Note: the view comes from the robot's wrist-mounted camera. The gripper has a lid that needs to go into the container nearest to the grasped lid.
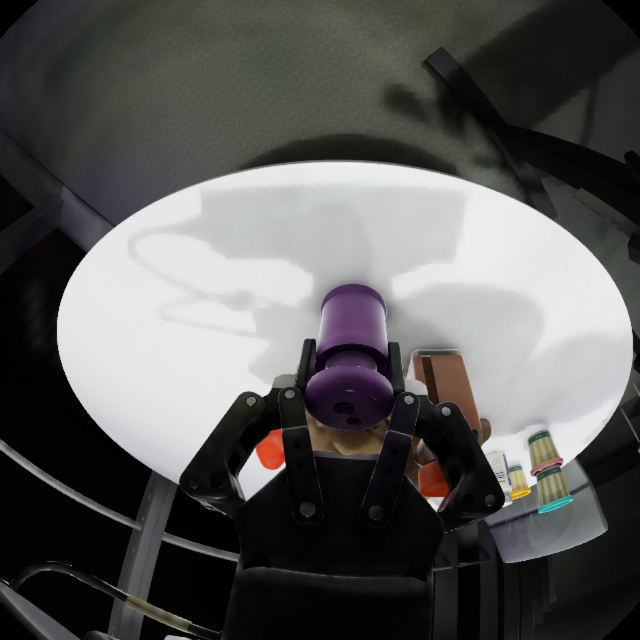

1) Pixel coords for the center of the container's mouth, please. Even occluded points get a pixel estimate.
(352, 369)
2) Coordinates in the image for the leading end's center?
(351, 368)
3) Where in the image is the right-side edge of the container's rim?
(386, 370)
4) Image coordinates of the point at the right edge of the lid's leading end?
(376, 369)
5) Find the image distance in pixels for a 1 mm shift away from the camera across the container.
1.1
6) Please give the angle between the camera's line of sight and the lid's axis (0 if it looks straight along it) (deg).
49 deg
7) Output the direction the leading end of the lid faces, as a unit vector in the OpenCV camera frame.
[0.12, -0.63, 0.77]
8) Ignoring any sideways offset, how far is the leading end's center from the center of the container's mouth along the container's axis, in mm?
1.1 mm
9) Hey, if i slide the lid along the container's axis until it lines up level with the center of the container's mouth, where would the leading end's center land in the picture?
(351, 367)
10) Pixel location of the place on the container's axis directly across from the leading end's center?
(352, 371)
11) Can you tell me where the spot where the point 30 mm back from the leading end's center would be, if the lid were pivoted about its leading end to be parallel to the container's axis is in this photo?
(349, 414)
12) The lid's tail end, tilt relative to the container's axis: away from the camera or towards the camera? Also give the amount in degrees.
Towards, 2 deg
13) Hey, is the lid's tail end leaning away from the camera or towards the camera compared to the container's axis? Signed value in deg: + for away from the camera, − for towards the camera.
-2
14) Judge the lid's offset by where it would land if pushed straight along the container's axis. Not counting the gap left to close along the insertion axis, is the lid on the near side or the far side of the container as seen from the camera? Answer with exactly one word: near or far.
near
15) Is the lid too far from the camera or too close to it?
Too close to the camera, by 1.9 mm.
